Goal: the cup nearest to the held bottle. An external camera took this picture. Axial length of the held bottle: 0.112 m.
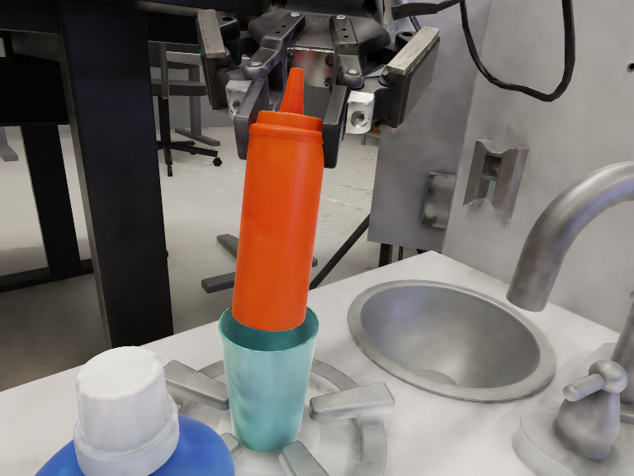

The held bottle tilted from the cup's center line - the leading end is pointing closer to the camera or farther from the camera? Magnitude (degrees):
9° closer
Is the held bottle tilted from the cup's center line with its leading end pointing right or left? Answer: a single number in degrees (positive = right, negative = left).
-4
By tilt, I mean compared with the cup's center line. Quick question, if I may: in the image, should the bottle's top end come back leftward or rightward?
It should come back 4° leftward.
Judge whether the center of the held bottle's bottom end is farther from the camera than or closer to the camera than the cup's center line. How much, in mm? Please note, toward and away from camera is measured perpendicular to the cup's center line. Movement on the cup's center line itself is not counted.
3 mm closer
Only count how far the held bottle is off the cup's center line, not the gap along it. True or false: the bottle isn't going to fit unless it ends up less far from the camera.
False
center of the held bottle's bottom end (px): (268, 315)
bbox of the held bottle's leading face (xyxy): [231, 301, 304, 332]
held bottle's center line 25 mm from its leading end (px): (274, 265)
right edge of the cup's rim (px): (316, 321)
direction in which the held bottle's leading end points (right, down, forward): [-0.13, 0.97, 0.23]
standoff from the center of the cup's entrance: 5 mm
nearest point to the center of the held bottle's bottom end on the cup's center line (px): (269, 312)
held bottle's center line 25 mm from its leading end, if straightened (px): (269, 268)
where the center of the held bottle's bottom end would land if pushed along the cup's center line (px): (268, 324)
